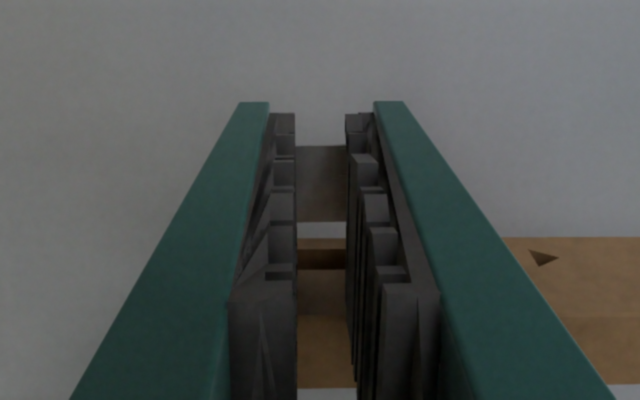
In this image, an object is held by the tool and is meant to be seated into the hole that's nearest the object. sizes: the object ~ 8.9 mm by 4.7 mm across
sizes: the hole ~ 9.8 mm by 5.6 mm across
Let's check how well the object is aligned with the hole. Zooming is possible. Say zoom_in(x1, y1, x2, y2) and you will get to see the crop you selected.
zoom_in(260, 110, 460, 310)
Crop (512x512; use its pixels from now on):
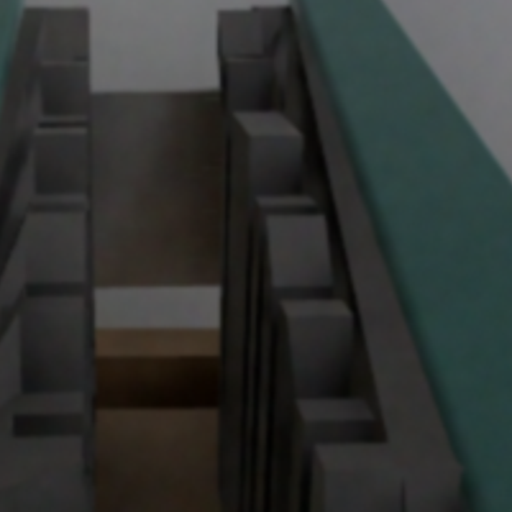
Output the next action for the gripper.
Swing the object's rear end 9 degrees away from the camera, pivoting on its leading end. Shift the object 2.3 mm towards the camera. Then slide it straight in.
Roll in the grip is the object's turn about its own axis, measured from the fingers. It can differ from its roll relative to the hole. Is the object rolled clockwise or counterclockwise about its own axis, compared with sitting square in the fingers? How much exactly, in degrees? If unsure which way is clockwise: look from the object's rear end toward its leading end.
Counterclockwise, 1 degree
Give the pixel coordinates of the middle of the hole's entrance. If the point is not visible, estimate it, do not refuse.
(148, 381)
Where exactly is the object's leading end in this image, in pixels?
(148, 262)
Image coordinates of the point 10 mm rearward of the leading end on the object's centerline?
(148, 122)
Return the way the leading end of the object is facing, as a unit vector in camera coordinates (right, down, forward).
[0.00, 0.79, 0.61]
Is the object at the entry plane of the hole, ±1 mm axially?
No
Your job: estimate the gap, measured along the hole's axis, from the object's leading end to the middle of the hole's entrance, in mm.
7.1 mm
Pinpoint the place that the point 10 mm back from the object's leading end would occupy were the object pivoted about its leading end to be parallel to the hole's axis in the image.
(150, 108)
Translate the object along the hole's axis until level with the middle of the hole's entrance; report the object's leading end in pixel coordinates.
(147, 361)
